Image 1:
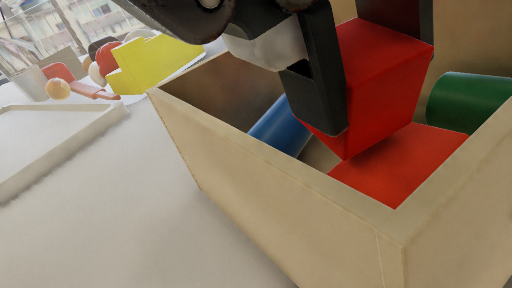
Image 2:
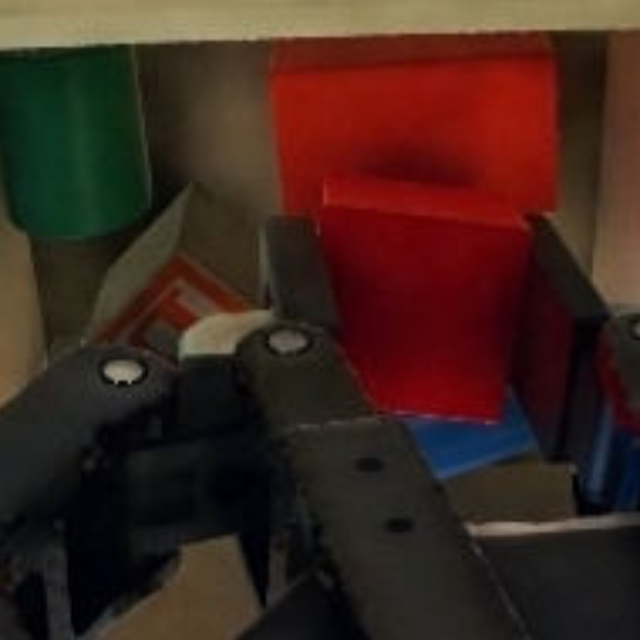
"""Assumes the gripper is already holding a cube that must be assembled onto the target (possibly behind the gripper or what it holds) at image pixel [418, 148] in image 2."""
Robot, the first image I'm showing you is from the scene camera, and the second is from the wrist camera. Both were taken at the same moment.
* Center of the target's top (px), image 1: (388, 160)
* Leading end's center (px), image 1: (348, 119)
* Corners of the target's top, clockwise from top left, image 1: (308, 186), (389, 115), (472, 133), (388, 228)
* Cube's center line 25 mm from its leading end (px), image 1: (356, 57)
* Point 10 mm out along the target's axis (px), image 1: (386, 136)
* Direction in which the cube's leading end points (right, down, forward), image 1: [0.13, 0.69, 0.72]
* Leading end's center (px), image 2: (406, 268)
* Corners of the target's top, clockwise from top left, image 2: (266, 76), (558, 53), (559, 215), (284, 236)
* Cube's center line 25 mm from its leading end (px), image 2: (413, 311)
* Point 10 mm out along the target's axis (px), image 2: (422, 174)
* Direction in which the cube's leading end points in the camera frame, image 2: [0.12, -0.12, 0.98]
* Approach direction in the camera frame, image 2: [0.10, -0.39, 0.91]
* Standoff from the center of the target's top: 10 mm
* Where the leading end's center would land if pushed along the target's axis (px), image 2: (403, 239)
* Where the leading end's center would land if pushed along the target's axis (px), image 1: (352, 141)
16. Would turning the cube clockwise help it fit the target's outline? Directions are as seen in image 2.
No.
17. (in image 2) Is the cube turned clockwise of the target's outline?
Yes.
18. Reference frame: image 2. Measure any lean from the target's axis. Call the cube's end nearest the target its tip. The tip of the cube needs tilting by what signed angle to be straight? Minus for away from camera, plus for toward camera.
+16°
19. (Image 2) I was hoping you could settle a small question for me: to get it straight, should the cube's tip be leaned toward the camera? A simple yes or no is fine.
Yes
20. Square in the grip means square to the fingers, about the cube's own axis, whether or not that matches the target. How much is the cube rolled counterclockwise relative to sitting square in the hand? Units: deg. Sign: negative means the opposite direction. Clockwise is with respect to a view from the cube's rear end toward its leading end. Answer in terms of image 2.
-6
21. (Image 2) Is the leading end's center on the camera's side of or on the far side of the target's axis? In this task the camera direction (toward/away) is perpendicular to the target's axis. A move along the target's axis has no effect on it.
Far side
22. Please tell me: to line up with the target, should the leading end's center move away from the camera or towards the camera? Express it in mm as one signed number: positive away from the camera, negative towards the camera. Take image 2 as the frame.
-17
